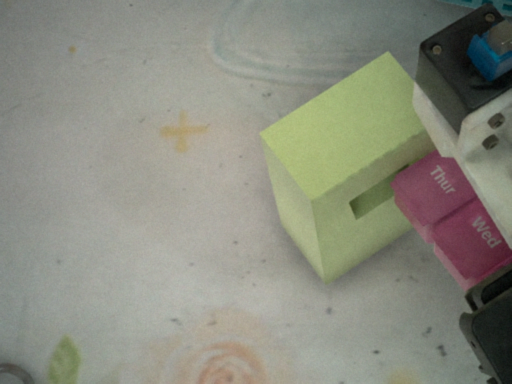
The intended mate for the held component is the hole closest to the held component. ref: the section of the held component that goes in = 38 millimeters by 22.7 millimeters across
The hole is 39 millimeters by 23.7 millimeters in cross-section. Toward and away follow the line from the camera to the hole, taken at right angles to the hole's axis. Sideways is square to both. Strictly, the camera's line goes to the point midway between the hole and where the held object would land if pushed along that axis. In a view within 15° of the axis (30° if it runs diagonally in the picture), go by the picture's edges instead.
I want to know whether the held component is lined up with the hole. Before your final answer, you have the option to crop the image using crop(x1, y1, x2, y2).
crop(262, 60, 512, 310)
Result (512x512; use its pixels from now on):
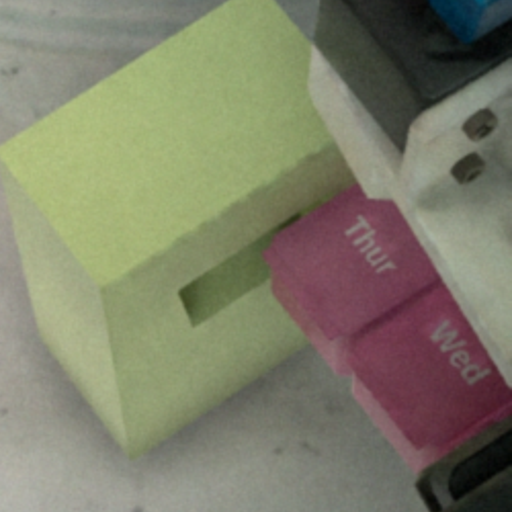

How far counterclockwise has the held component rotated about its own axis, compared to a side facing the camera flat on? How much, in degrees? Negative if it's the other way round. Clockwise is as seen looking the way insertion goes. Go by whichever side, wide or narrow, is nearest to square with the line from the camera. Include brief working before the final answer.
Across its leading end, its midline runs from (266, 262) to (391, 182)
Square to the camera, that would run from (269, 270) to (389, 172)
So it's rolled about 18° clockwise
=> -18
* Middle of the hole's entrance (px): (256, 263)
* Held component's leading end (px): (329, 221)
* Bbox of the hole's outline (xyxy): [178, 191, 332, 323]
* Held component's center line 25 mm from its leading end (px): (402, 309)
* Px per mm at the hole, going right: 4.8
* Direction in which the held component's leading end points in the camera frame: [-0.54, -0.73, 0.42]

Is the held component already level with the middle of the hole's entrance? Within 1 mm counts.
Yes
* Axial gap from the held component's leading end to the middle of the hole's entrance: 0.5 mm
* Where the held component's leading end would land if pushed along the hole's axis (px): (328, 220)
